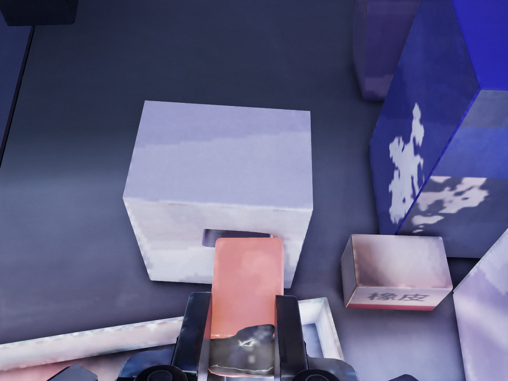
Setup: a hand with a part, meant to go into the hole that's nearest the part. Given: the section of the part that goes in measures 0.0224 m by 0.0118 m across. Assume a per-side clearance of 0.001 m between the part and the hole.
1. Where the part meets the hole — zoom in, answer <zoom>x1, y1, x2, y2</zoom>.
<zoom>170, 171, 380, 381</zoom>
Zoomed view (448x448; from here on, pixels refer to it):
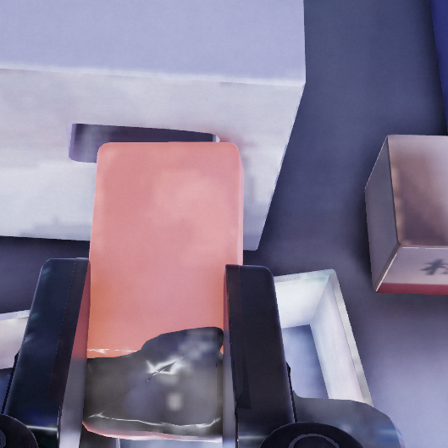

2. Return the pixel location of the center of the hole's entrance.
(142,147)

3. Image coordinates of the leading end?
(172,151)

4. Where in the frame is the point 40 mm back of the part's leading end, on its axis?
(159,414)

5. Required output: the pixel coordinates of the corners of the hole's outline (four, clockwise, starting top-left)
(65,122), (221,132), (214,170), (69,162)

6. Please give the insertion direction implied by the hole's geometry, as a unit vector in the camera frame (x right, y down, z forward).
[0.04, -0.83, 0.55]

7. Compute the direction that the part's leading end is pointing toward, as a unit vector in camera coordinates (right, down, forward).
[0.04, -0.89, 0.45]

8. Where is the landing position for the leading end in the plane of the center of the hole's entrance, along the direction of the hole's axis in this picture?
(172,145)

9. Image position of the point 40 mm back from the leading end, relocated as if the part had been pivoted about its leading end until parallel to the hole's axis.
(158,407)

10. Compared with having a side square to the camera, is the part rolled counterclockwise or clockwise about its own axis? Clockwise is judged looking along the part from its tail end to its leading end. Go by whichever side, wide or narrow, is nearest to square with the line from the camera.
Counterclockwise

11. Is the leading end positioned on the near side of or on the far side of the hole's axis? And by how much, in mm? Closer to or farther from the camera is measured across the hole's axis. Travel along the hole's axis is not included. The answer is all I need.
Near side, 1.3 mm

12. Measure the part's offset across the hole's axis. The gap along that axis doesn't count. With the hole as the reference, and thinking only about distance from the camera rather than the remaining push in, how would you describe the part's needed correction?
Further from the camera

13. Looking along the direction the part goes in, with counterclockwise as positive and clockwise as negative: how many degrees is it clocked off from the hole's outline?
10.5°

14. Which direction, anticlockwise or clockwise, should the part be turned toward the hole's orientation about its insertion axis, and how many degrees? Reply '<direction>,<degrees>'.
clockwise,10.5

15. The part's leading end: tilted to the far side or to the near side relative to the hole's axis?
Near side
